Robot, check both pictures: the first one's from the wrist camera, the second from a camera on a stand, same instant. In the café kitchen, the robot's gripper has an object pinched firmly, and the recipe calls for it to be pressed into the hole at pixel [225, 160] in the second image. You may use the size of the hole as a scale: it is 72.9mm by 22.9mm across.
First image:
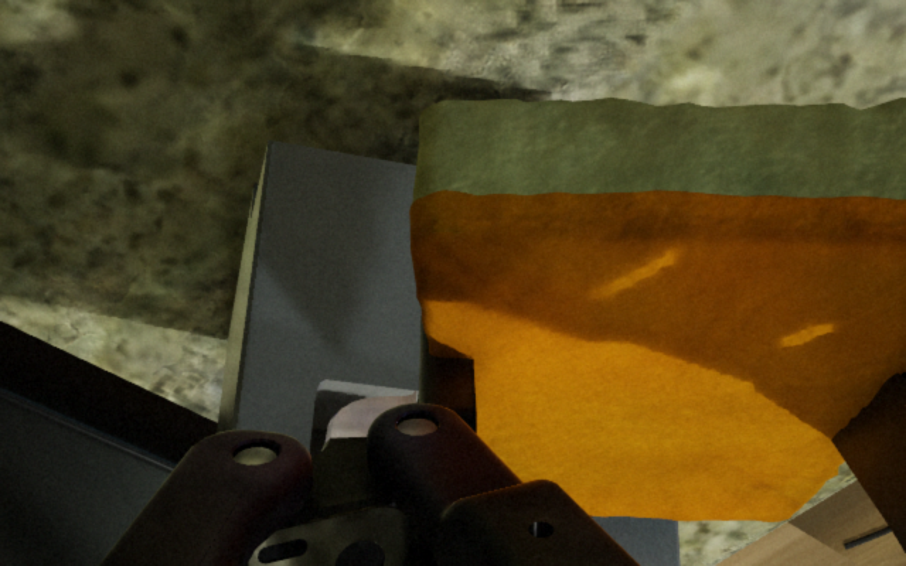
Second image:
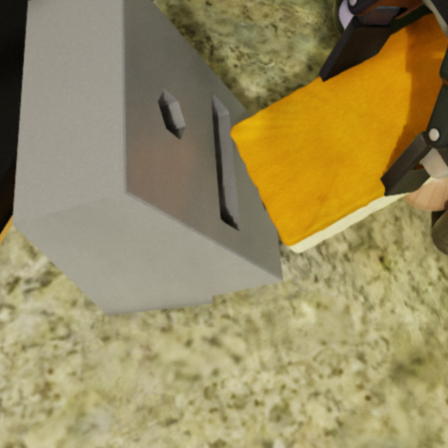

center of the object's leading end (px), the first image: x=616, y=475
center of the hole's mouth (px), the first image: x=473, y=446
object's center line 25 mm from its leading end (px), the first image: x=630, y=435
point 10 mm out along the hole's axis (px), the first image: x=486, y=434
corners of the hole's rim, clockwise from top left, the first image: x=316, y=378, x=621, y=415, x=624, y=512, x=306, y=480
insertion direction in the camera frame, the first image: [-0.27, 0.39, 0.88]
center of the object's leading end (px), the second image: x=259, y=191
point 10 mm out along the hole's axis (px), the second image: x=242, y=155
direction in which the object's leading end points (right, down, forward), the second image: [-0.87, 0.49, 0.06]
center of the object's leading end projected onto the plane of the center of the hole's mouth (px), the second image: x=221, y=201
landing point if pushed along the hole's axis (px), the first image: x=581, y=495

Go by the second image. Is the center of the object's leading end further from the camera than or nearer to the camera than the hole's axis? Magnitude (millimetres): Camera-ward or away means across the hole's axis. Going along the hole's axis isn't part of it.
19.5 mm nearer

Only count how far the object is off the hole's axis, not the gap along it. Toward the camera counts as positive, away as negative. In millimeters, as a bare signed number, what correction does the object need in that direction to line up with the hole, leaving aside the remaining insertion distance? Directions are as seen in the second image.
-19.5

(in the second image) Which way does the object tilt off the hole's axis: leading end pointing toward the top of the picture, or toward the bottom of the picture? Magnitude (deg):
14 degrees down

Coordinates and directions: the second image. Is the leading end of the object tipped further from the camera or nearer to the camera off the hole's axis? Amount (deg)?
11 degrees nearer

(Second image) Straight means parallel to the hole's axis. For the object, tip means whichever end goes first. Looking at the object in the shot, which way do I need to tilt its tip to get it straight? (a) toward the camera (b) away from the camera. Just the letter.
b

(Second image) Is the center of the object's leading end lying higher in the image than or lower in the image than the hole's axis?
lower
